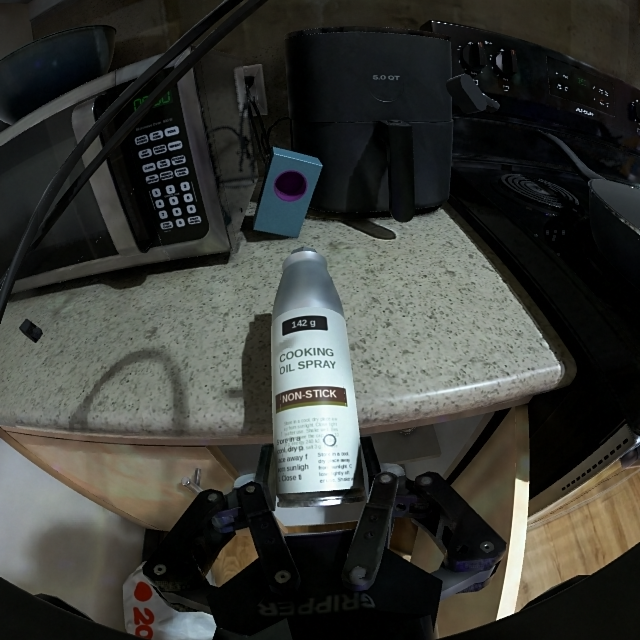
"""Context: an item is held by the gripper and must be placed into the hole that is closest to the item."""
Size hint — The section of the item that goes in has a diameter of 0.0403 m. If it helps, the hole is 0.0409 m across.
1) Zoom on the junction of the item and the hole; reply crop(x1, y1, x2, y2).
crop(150, 100, 520, 470)
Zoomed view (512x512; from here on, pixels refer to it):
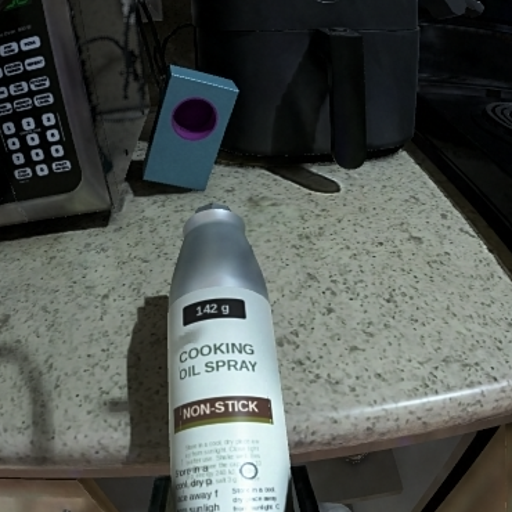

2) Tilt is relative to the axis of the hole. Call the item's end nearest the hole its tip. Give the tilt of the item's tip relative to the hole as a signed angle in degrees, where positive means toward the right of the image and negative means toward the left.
+7°

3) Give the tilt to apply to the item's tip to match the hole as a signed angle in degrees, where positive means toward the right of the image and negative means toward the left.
-7°

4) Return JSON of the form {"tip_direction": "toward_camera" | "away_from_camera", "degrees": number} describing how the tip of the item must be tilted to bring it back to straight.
{"tip_direction": "away_from_camera", "degrees": 15}

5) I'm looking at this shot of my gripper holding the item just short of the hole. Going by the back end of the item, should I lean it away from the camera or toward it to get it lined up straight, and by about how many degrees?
Toward the camera, 15°

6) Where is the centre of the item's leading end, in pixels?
(213, 217)

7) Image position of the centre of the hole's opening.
(194, 119)

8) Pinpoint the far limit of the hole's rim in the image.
(199, 138)

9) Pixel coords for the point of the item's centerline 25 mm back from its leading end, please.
(215, 250)

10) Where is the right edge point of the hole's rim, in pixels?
(215, 114)

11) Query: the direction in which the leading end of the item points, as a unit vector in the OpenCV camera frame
[-0.08, -0.85, 0.52]

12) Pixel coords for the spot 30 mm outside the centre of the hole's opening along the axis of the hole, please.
(197, 129)

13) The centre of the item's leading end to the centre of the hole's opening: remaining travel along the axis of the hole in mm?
Unclear at this size: roughly 149 to 194 mm. A closer look would help.

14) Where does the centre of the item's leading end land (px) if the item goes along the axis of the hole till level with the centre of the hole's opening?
(189, 117)

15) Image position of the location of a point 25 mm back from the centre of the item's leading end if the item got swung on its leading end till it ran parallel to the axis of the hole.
(218, 240)
